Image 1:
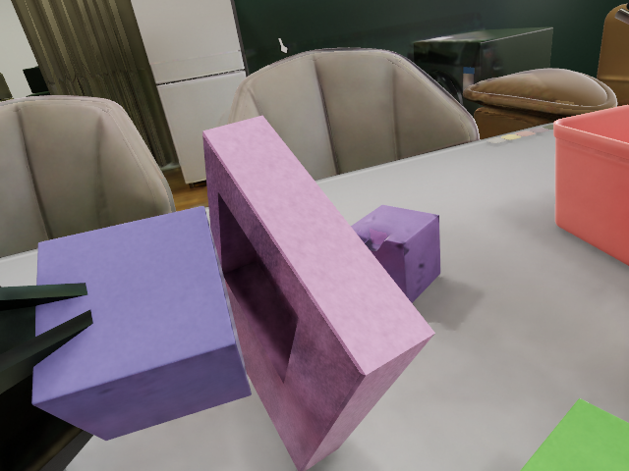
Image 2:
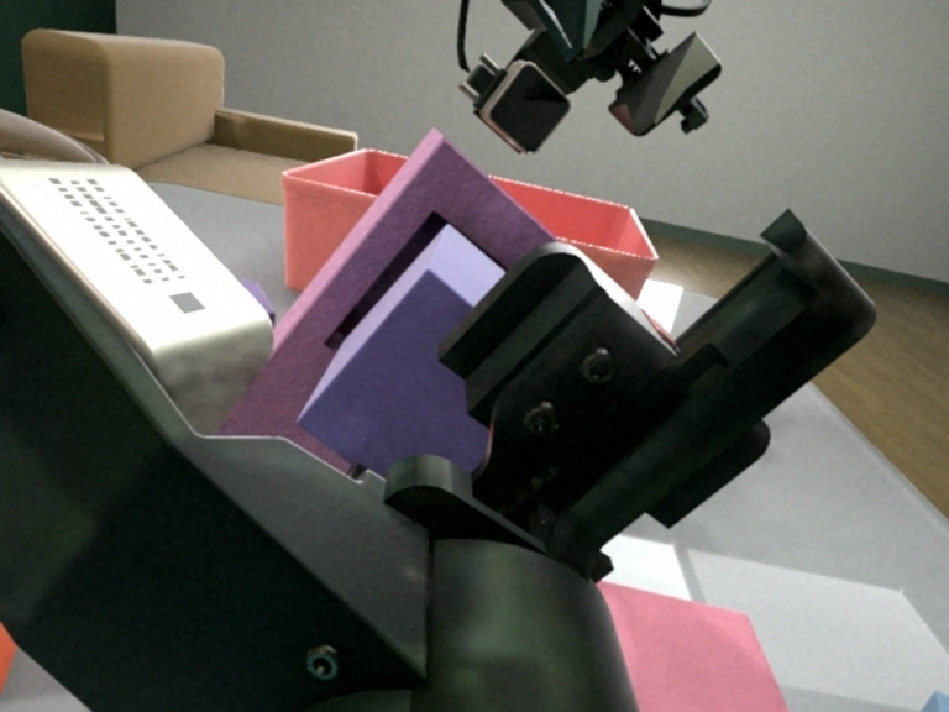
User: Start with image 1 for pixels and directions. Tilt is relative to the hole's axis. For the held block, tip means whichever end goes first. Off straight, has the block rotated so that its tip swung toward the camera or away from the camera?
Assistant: Toward the camera
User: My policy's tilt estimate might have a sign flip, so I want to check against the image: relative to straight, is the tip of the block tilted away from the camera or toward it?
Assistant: The tip is tilted toward the camera.
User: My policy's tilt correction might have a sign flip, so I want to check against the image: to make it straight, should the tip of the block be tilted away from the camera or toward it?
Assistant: The tip should be tilted away from the camera.
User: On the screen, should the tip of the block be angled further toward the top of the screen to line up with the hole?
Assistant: Yes
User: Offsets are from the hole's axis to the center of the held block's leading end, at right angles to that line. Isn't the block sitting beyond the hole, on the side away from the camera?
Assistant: No
